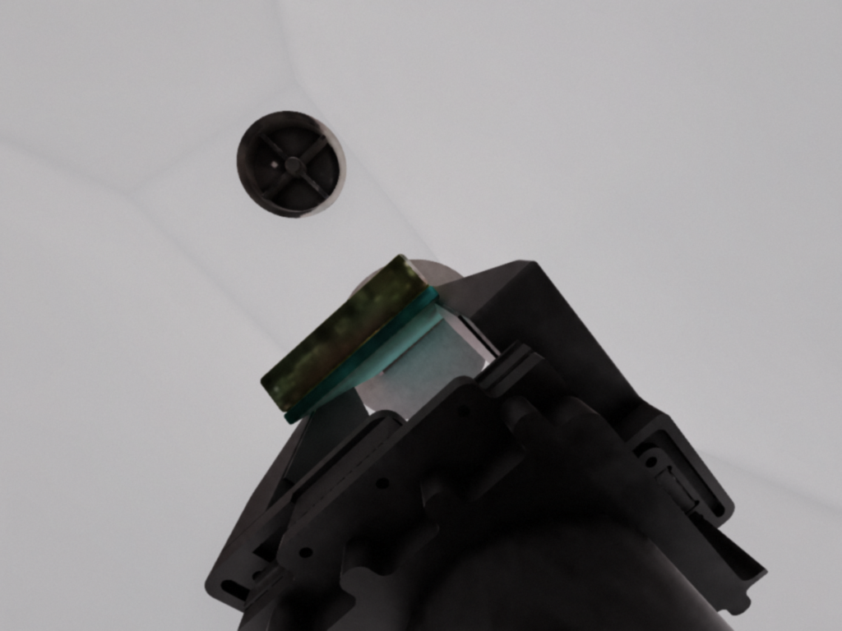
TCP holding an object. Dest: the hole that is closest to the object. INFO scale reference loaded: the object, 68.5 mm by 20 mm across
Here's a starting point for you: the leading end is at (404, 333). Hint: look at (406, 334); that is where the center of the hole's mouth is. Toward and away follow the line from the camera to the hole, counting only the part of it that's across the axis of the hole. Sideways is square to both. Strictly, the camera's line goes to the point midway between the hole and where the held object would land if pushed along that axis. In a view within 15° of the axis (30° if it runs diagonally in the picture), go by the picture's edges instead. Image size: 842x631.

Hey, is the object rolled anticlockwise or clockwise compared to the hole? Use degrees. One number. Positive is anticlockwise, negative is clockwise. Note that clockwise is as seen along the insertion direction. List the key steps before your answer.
Across its leading end, its midline runs from (396, 323) to (413, 343)
Matched to the hole, that would run from (395, 323) to (413, 343)
So it's rolled about 1° clockwise
Answer: -1
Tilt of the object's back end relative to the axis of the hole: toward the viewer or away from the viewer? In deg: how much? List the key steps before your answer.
Leading end at (404, 333)
50 mm back along its center line: (388, 335)
If it were straight, that would be at (377, 319)
The difference has a component of 16.0 px toward the viewer
At about 1.62 px/mm, that's 16.0 / 1.62 = 9.9 mm
Its back end leans asin(9.9 / 50) = 11° that way, so its leading end points away from the viewer
Answer: 11 degrees toward
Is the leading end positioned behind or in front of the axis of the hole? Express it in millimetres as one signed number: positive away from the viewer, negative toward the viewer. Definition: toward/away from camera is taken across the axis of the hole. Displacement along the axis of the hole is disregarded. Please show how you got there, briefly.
Leading end at (404, 333), hole at (406, 334)
Gap along the axis ≈ 3.5 mm
Pushed straight in, it lands at (406, 334)
Its miss has a component of 0.3 px away from the viewer
Scale that way ≈ 1.26 px/mm
Offset = 0.3 / 1.26 = 0.2 mm
Answer: 0.2
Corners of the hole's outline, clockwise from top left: (364, 354), (432, 293), (450, 313), (380, 376)
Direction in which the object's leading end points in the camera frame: [0.13, 0.05, 0.99]
